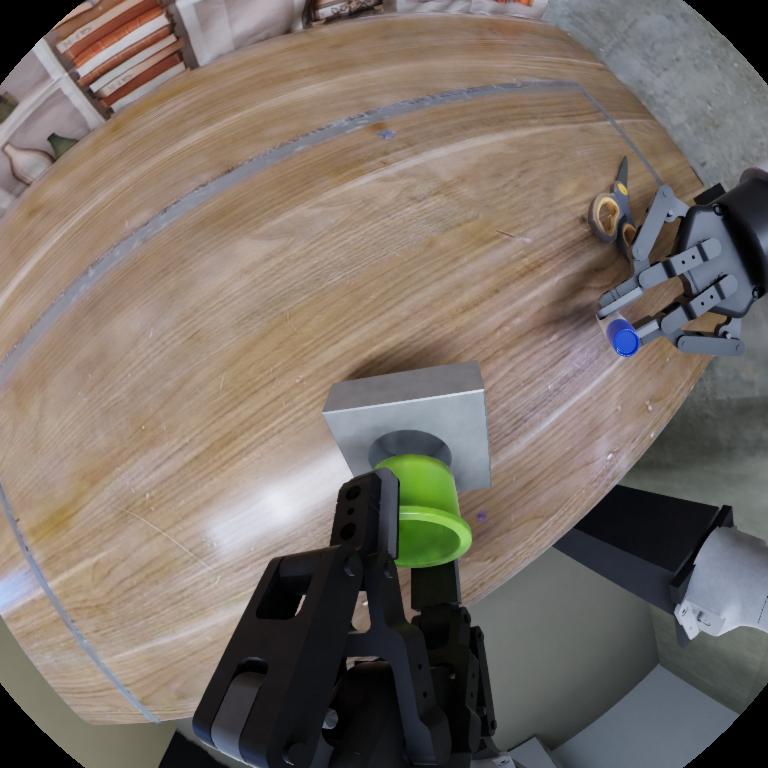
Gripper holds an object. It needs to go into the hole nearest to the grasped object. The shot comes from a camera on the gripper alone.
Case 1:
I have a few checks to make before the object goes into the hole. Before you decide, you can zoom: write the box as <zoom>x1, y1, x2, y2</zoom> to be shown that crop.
<zoom>320, 400, 510, 590</zoom>
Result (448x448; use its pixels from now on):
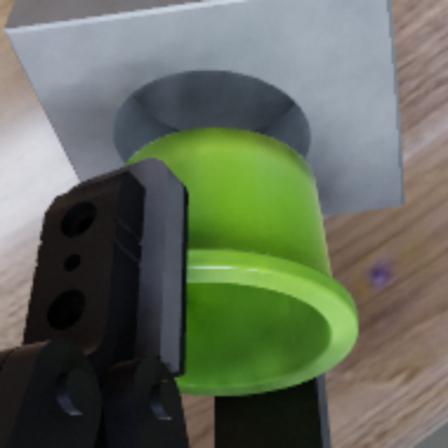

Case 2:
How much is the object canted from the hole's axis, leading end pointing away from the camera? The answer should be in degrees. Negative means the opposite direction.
0

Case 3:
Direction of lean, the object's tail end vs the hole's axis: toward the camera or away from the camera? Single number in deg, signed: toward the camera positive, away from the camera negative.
0

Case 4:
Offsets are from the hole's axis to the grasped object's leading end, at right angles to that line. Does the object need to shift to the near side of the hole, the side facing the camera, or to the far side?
far

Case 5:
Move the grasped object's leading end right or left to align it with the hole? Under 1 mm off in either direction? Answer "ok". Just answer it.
Left

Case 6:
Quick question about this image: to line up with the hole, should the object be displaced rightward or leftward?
It should be displaced leftward.

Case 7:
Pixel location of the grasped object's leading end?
[217, 191]

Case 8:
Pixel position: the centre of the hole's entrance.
[211, 141]

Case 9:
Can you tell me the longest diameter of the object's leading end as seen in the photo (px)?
197

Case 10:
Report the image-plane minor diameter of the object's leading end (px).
119

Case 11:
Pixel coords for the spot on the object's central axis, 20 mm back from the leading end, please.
[214, 273]

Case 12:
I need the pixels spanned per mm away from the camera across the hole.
2.9

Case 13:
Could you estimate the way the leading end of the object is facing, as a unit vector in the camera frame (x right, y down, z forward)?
[0.08, -0.58, 0.81]

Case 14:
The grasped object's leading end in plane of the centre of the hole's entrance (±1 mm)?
No

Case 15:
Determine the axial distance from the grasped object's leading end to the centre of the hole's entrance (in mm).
16.1

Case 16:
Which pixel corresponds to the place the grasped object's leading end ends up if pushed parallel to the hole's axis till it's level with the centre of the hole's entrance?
[220, 132]

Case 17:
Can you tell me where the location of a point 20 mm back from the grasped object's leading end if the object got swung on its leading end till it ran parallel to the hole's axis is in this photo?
[212, 273]
